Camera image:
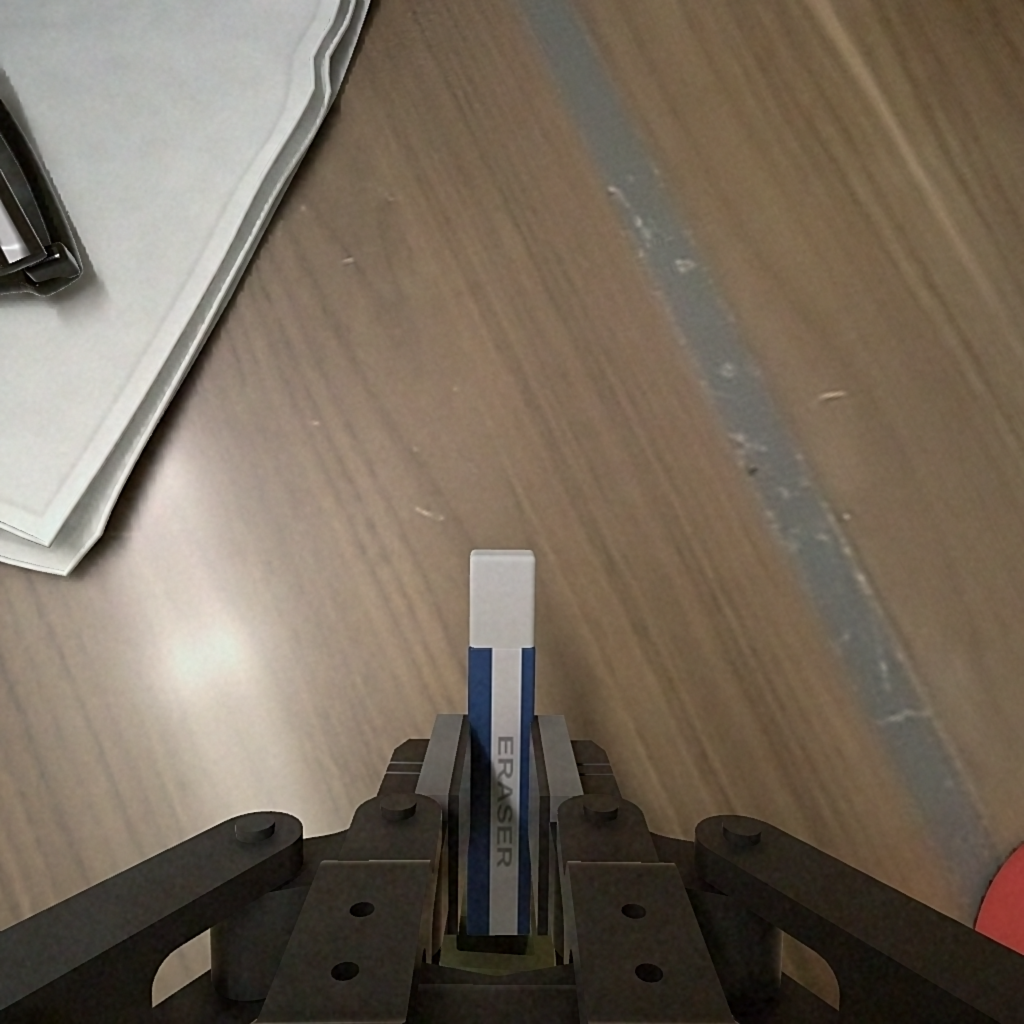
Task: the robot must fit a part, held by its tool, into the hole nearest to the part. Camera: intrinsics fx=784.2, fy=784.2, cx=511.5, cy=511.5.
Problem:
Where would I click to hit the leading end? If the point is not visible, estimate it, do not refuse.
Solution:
(498, 924)
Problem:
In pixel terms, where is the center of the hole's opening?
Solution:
(494, 935)
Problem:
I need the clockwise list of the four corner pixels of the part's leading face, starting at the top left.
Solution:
(467, 912), (528, 911), (530, 936), (466, 936)
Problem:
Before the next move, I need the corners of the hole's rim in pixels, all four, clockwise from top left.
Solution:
(456, 915), (530, 920), (535, 956), (456, 950)
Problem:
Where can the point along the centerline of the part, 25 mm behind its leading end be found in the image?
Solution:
(499, 805)
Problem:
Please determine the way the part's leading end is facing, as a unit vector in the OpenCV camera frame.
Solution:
[-0.01, 0.99, 0.14]
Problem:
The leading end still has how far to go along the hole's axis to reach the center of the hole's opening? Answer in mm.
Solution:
4 mm
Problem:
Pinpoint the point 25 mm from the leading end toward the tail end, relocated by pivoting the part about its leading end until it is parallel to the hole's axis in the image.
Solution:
(514, 806)
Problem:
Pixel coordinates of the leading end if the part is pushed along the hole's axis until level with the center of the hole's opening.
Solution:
(495, 941)
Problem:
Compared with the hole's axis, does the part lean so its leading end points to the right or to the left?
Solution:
right
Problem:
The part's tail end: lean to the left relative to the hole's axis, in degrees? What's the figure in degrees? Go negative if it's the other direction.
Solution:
7
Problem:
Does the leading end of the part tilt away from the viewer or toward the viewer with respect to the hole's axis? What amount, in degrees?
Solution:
1° away
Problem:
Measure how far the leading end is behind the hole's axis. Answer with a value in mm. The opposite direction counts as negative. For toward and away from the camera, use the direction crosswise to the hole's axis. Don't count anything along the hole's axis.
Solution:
-2
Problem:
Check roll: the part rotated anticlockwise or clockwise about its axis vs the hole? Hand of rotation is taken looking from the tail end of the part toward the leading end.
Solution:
clockwise
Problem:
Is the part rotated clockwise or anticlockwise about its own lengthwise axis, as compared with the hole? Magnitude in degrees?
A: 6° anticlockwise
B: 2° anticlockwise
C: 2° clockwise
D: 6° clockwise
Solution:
C
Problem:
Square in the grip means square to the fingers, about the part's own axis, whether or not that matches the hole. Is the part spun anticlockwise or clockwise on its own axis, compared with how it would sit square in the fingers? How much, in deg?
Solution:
1° anticlockwise
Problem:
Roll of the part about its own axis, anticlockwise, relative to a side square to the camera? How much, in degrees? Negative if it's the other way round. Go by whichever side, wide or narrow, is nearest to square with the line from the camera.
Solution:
1
